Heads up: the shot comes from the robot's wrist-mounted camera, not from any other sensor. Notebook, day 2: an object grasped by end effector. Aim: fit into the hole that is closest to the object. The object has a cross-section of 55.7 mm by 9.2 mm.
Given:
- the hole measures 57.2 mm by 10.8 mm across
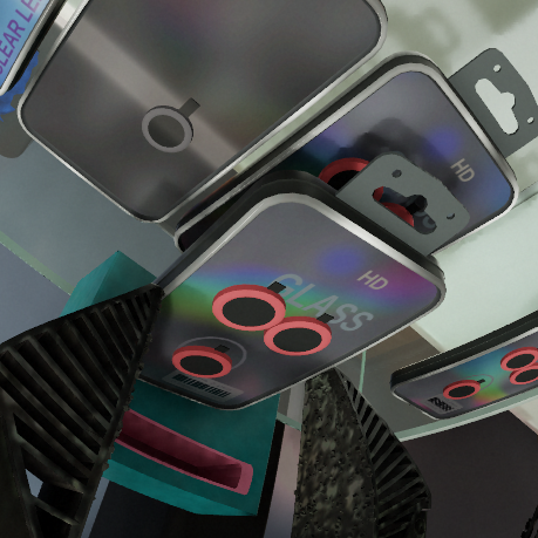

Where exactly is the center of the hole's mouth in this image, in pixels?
x=178, y=452
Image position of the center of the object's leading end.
x=164, y=379
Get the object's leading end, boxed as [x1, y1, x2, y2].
[99, 344, 222, 408]
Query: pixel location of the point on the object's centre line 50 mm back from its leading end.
x=258, y=322
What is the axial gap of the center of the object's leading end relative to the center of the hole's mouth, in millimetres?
3.7 mm
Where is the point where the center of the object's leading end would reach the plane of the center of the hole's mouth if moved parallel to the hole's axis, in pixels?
x=158, y=381
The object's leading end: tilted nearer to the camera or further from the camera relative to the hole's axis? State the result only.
further
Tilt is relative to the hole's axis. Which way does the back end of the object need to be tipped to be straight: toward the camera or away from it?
The back end needs to be tipped away from the camera.
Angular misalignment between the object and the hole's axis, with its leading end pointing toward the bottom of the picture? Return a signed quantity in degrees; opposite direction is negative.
6.7
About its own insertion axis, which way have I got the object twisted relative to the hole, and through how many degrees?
Counterclockwise, through 5.0 degrees.
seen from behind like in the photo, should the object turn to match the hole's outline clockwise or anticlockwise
clockwise
